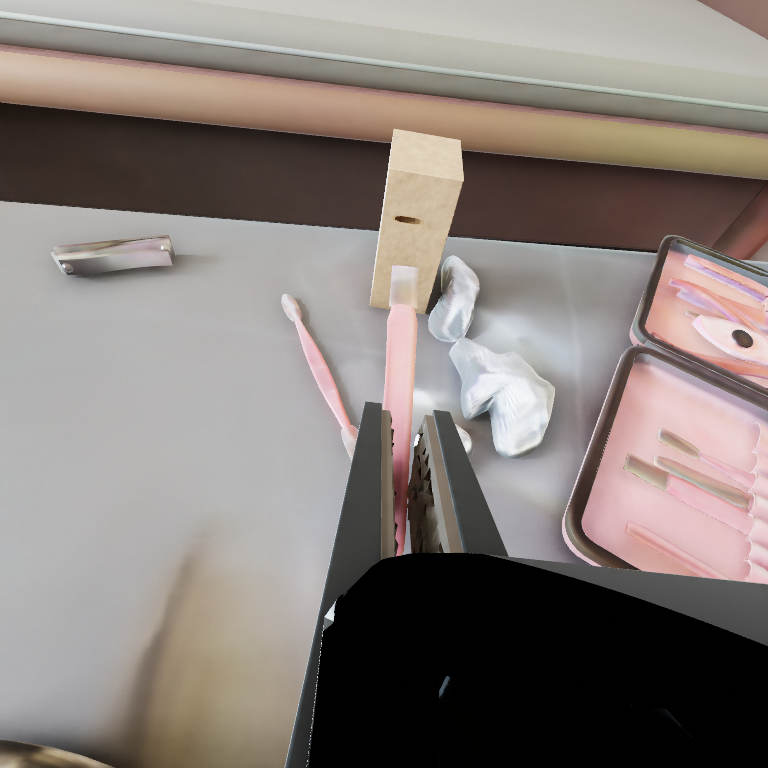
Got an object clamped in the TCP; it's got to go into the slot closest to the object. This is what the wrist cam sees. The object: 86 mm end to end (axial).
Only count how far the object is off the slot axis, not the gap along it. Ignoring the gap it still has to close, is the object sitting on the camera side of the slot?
Yes
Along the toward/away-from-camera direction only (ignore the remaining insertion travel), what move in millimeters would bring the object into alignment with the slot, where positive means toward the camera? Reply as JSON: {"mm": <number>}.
{"mm": -3.1}
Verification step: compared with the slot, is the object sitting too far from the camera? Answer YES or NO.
NO
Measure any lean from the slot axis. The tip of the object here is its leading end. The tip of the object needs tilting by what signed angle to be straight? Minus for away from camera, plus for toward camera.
-15°
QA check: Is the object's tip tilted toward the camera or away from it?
The tip is tilted 15° toward the camera.
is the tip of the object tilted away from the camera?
no
